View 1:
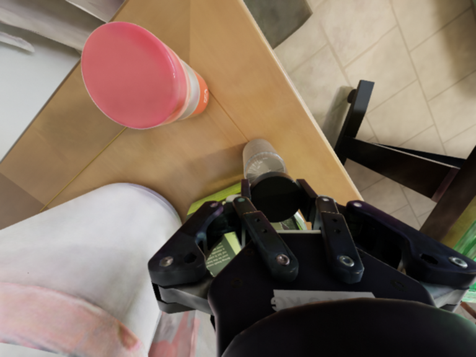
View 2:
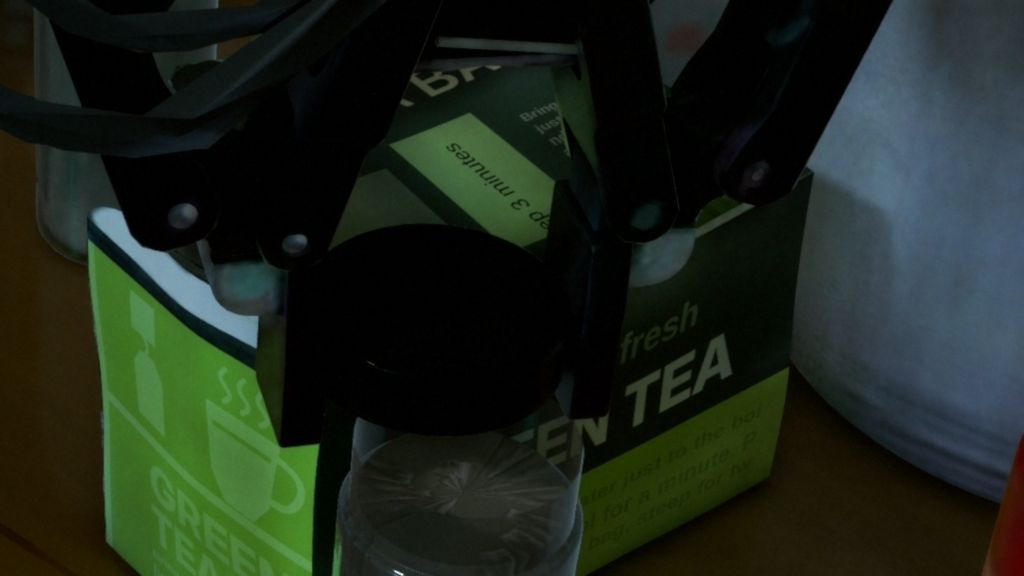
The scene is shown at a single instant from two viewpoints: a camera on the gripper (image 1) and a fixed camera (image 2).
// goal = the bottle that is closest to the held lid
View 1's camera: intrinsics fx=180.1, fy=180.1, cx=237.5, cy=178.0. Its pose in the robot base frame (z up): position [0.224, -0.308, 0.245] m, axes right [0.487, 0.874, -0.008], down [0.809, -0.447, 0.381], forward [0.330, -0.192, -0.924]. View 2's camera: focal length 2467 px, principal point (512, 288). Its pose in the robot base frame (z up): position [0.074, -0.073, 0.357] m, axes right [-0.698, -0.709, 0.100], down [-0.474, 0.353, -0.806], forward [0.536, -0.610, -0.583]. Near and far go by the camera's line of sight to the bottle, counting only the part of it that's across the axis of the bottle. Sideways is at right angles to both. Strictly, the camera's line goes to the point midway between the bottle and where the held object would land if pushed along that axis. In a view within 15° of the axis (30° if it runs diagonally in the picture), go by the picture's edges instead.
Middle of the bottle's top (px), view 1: (265, 173)
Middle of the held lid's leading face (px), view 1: (272, 194)
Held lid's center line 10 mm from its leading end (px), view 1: (274, 200)
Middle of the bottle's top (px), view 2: (463, 494)
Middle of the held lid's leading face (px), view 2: (432, 354)
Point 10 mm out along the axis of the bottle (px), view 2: (468, 449)
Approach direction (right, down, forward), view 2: [-0.10, 0.81, 0.58]
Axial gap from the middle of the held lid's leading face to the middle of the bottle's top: 22 mm
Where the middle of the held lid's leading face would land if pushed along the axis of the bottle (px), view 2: (422, 452)
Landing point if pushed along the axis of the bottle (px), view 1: (269, 184)
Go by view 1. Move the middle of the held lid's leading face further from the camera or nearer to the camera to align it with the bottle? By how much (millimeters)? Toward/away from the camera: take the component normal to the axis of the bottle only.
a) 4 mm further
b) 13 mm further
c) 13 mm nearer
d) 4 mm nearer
c
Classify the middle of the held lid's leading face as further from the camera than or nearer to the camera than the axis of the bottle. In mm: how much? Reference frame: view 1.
Further, 13 mm
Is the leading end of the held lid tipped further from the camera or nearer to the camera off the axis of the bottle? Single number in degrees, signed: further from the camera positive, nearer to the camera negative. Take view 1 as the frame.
0
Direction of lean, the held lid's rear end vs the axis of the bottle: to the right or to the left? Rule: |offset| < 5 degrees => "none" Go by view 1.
none
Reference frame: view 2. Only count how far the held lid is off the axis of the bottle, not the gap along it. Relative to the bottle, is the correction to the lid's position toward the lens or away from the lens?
Toward the lens
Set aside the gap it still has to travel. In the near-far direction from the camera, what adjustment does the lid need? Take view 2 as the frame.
Move it nearer the camera.
